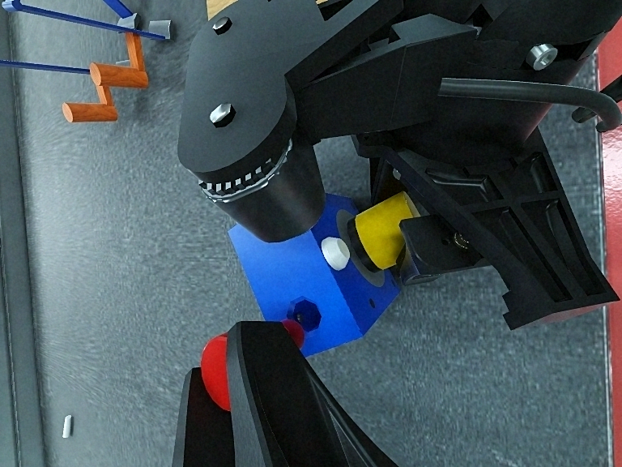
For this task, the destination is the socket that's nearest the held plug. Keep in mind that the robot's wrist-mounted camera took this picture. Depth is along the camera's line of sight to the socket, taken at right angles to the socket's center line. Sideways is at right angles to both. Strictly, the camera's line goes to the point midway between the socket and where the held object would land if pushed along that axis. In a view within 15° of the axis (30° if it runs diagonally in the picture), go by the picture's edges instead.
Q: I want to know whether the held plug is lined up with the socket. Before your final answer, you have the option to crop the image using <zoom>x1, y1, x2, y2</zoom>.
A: <zoom>210, 230, 390, 410</zoom>
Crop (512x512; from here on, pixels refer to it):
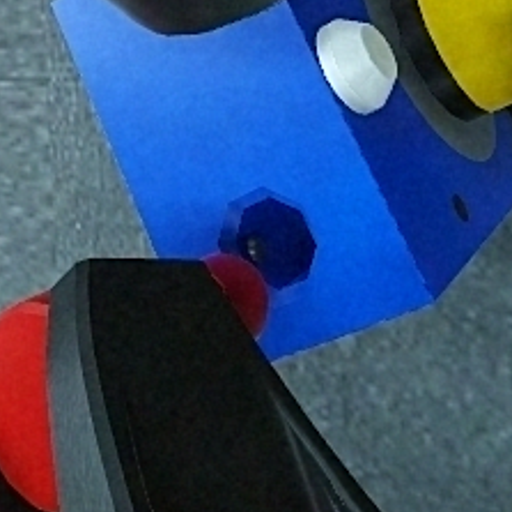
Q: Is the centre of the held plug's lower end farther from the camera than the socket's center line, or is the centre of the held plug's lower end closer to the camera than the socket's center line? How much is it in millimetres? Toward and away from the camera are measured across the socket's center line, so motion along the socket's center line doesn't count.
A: 2.6 mm closer
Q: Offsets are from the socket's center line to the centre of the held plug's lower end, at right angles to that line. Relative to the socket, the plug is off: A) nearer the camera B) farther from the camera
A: A
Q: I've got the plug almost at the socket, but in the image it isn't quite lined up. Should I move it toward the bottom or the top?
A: top
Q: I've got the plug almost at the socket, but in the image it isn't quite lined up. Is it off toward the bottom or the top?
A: bottom
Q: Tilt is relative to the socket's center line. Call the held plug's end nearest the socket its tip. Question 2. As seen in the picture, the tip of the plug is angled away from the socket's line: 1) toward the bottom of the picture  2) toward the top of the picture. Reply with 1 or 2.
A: 1
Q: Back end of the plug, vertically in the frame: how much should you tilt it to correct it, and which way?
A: 2°, down
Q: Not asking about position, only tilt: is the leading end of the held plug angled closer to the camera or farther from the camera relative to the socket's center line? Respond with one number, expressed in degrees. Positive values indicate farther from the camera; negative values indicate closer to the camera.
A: -1
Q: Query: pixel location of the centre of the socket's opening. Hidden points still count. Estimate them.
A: (269, 246)
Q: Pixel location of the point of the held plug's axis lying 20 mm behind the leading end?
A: (164, 337)
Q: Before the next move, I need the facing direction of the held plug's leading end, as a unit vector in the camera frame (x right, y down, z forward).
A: [0.51, -0.02, 0.86]
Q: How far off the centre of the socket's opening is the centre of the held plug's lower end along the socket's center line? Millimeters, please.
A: 17.7 mm
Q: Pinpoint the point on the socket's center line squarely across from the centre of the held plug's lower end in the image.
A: (217, 278)
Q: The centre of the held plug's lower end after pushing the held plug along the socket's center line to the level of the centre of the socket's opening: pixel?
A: (289, 259)
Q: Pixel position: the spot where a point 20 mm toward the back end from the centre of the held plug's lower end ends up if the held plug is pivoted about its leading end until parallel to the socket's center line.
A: (168, 341)
